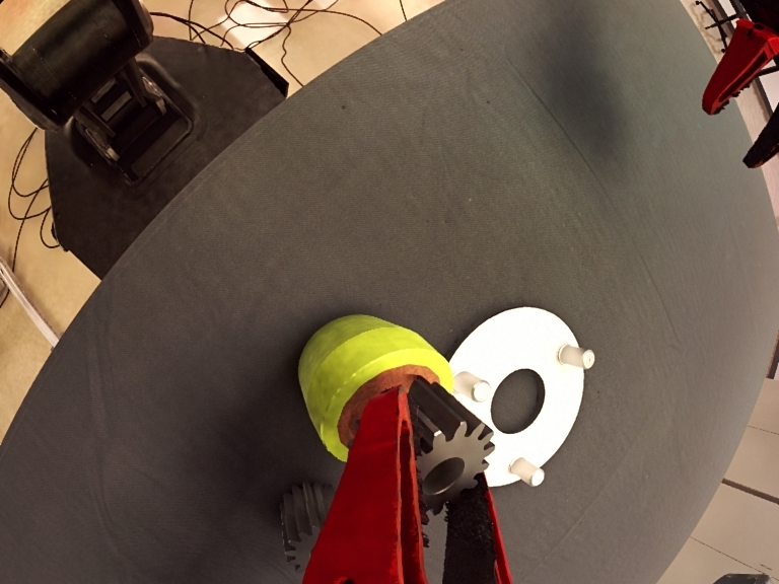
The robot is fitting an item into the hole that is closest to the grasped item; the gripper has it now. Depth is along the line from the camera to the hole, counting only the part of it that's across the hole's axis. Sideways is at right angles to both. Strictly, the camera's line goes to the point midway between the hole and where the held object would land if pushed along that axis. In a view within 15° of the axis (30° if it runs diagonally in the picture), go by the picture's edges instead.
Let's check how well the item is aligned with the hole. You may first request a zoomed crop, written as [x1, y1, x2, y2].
[200, 200, 490, 490]
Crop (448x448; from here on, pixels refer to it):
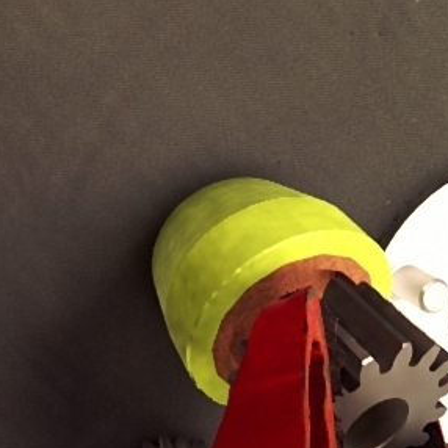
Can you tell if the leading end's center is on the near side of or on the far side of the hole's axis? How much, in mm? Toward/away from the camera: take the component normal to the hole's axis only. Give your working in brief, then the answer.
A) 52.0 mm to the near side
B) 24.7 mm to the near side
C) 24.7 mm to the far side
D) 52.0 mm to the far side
Leading end at [313, 356], hole at [297, 329]
Gap along the axis ≈ 28.1 mm
Pushed straight in, it lands at [260, 284]
Its miss has a component of 57.7 px to the near side
Scale that way ≈ 2.34 px/mm
Offset = 57.7 / 2.34 = 24.7 mm
So: B
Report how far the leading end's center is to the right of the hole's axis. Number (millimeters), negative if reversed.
-0.8
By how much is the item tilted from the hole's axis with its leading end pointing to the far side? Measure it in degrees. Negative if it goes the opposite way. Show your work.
If it were straight, the item would be seen about 55° from end-on
It's seen about 50° from end-on
Its rear end leans 55 - 50 = 5° to the near side, so its leading end points to the far side
So: 5
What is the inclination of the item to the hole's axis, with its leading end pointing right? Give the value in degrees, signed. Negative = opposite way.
-2
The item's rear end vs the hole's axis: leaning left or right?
right
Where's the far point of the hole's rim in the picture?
[322, 362]
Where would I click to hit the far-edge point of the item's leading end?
[346, 396]
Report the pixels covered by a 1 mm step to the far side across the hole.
2.1
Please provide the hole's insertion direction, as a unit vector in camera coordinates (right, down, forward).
[-0.47, -0.40, 0.79]
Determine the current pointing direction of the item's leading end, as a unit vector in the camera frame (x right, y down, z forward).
[-0.47, -0.32, 0.83]
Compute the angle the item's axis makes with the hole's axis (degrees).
5
